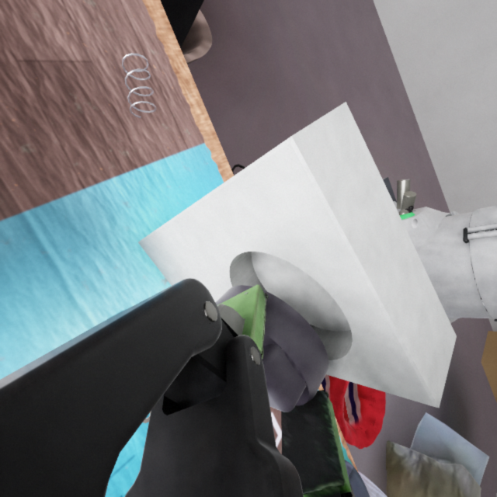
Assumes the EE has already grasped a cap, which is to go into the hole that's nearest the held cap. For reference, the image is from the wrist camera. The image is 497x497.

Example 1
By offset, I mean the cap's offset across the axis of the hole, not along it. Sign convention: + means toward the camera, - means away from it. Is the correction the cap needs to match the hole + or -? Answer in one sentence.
The correction is +.

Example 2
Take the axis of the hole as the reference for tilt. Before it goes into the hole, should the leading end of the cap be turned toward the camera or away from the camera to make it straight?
toward

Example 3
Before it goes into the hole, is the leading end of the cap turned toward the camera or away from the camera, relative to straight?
away
